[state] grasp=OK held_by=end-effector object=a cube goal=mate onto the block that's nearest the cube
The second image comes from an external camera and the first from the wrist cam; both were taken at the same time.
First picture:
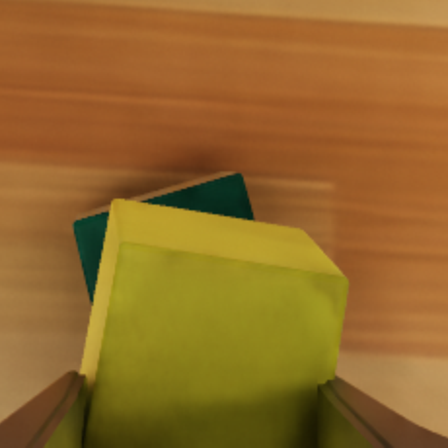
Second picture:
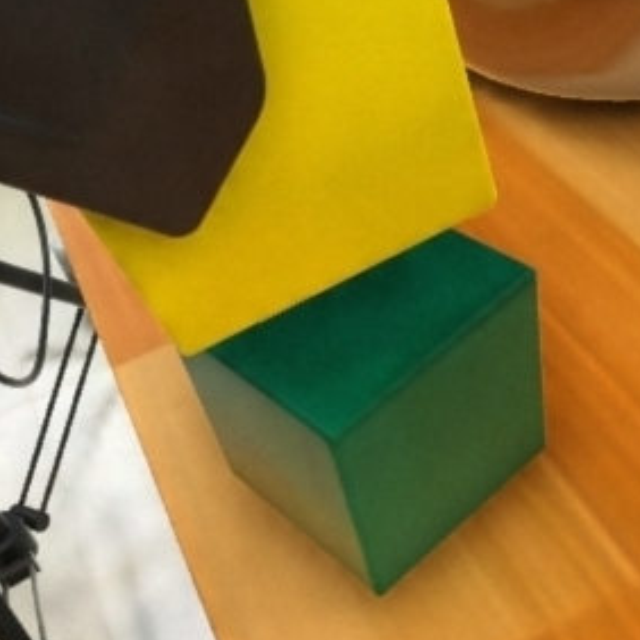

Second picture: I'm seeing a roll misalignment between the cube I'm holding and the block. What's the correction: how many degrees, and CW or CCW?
24° CCW
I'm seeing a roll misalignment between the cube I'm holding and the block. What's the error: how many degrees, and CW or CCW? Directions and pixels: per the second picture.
24° CW
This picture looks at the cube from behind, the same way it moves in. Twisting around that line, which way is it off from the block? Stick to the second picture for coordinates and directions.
Clockwise.
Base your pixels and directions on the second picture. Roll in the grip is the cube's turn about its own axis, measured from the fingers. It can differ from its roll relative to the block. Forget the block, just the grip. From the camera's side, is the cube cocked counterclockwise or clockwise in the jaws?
clockwise
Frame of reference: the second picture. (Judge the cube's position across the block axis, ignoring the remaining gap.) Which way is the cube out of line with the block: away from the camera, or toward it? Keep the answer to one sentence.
It is out of line toward the camera.
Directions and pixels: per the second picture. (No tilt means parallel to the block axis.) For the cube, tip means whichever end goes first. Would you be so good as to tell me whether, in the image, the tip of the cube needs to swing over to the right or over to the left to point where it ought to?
It needs to swing 8° over to the left.
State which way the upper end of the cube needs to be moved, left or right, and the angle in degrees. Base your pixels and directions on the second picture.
Right, 8 degrees
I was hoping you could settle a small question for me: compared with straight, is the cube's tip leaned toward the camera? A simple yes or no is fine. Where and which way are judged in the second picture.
No
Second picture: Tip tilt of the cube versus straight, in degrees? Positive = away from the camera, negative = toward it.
+5°
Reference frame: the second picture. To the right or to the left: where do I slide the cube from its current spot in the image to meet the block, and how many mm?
To the right, 2 mm
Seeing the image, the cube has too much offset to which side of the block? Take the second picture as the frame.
The left
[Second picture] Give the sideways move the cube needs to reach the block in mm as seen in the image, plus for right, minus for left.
+2 mm
